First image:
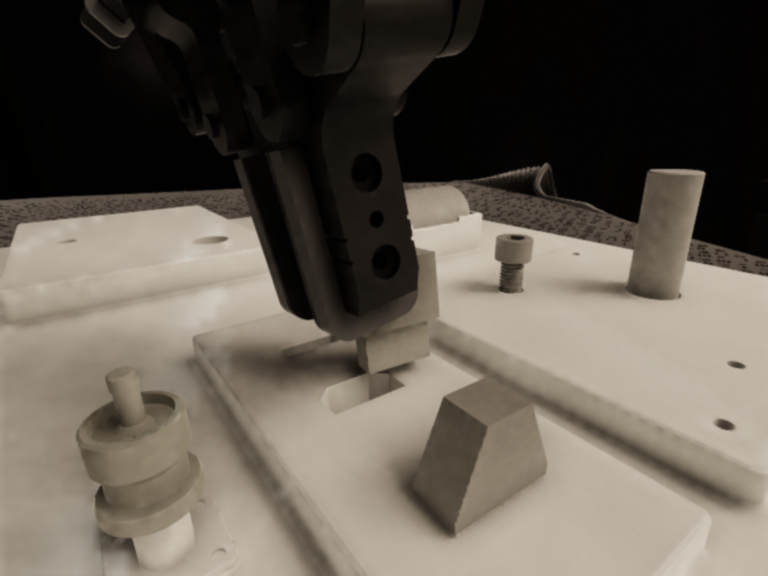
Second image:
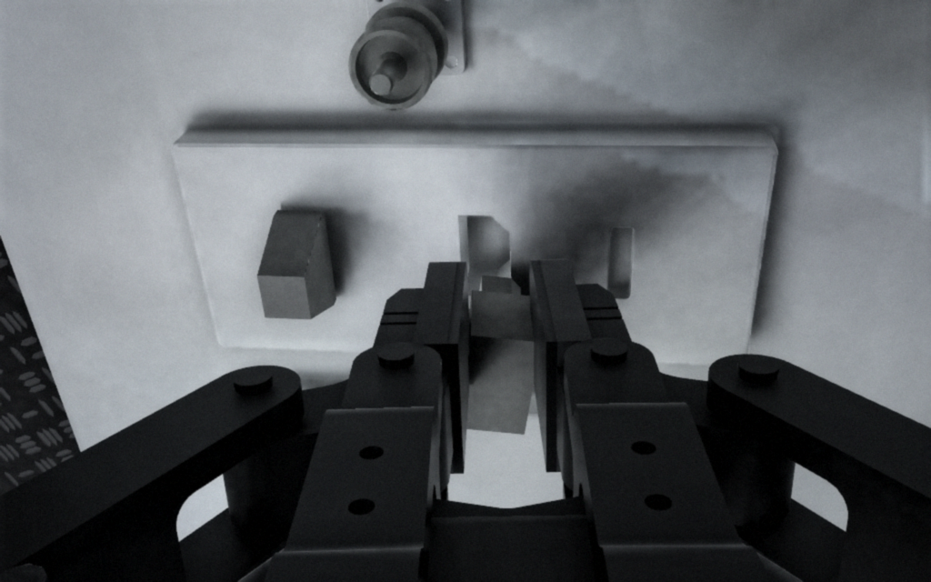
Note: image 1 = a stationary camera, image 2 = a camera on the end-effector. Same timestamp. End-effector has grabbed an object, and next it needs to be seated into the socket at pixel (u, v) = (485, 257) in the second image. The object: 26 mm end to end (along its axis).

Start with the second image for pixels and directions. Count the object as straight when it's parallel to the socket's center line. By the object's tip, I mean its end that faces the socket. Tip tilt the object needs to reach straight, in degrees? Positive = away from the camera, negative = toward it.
-3°
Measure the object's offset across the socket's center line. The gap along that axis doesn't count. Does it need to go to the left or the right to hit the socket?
left
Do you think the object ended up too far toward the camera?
No
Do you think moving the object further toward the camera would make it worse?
No
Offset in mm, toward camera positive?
-11 mm
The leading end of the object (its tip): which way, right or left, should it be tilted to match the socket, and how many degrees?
Right, 6°
